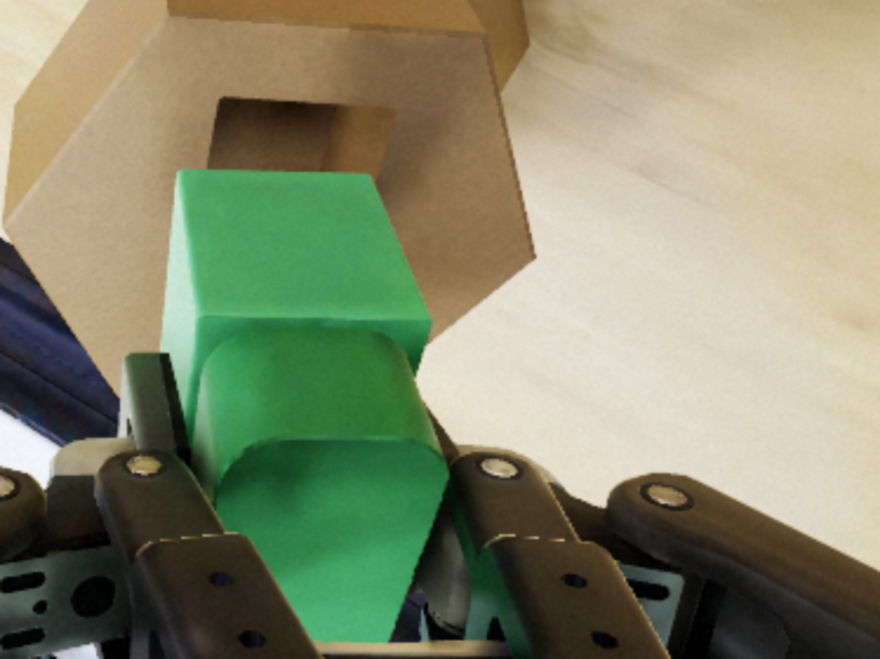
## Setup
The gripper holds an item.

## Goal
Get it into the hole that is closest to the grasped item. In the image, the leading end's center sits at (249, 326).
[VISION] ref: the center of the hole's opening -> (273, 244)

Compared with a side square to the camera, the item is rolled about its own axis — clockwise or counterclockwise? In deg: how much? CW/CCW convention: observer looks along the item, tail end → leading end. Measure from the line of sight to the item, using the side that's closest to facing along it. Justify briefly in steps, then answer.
Across its leading end, its midline runs from (162, 324) to (336, 327)
Square to the camera, that would run from (164, 343) to (337, 308)
So it's rolled about 16° clockwise
=> Clockwise, 16 deg
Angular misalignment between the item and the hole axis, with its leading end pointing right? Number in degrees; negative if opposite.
-1
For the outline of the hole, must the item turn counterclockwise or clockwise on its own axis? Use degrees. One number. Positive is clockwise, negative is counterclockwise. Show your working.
Across its leading end, its midline runs from (162, 324) to (336, 327)
Matched to the hole, that would run from (162, 321) to (335, 330)
So it's rolled about 2° counterclockwise
=> 2
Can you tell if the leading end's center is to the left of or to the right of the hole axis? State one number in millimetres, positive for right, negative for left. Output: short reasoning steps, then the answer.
Leading end at (249, 326), hole at (273, 244)
Gap along the axis ≈ 27.0 mm
Pushed straight in, it lands at (234, 233)
Its miss has a component of 36.9 px left
Scale that way ≈ 5.09 px/mm
Offset = 36.9 / 5.09 = 7.2 mm
=> -7.2
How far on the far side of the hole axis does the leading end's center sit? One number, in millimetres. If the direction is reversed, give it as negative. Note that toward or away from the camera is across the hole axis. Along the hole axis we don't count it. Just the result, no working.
-4.8
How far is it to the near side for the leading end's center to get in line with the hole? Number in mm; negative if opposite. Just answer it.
-4.8
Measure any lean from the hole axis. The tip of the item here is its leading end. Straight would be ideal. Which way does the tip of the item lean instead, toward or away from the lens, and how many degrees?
Away from the lens, 4°
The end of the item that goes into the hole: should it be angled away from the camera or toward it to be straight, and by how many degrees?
Toward the camera, 4°
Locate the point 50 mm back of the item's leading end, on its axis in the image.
(293, 548)
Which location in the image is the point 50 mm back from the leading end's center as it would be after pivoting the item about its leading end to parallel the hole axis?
(288, 563)
